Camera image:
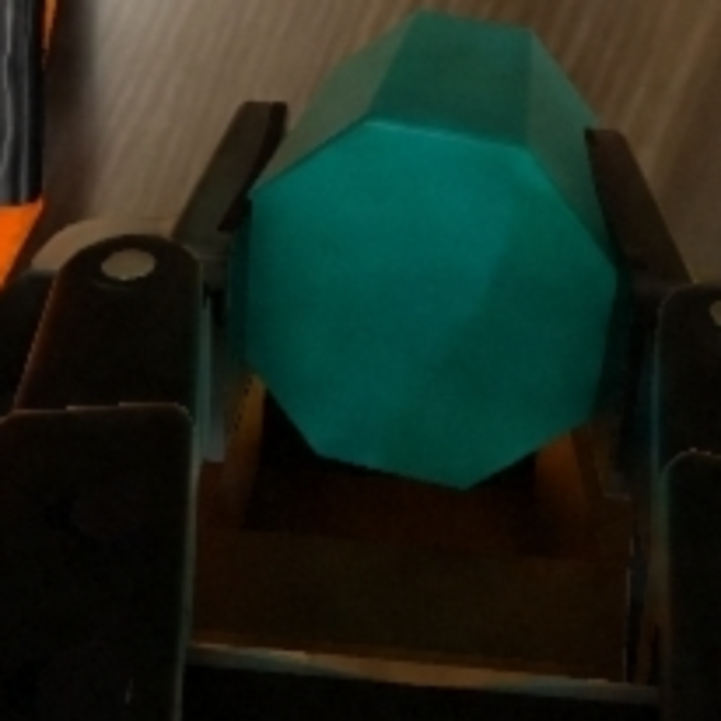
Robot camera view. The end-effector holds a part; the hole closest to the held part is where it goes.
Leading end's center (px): (416, 354)
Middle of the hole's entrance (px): (407, 420)
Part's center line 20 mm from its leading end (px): (440, 203)
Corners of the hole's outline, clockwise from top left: (271, 320), (546, 346), (603, 563), (205, 526)
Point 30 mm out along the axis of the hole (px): (428, 188)
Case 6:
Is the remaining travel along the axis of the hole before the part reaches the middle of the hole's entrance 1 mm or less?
No
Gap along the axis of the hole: 11.2 mm
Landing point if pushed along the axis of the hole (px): (407, 443)
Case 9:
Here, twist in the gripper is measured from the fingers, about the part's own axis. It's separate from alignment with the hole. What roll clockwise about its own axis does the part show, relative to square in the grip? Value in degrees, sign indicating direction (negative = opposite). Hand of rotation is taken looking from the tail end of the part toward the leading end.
6
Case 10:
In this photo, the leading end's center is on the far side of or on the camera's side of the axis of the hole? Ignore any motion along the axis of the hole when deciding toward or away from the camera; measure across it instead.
Camera's side
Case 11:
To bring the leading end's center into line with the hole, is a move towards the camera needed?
No
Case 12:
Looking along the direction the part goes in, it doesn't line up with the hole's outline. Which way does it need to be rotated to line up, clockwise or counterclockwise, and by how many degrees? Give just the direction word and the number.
counterclockwise 7
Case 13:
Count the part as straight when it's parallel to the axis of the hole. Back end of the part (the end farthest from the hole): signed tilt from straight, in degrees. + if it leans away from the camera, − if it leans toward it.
-7°
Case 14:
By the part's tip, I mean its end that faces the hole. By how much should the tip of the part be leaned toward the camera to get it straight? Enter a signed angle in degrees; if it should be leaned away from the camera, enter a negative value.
7°
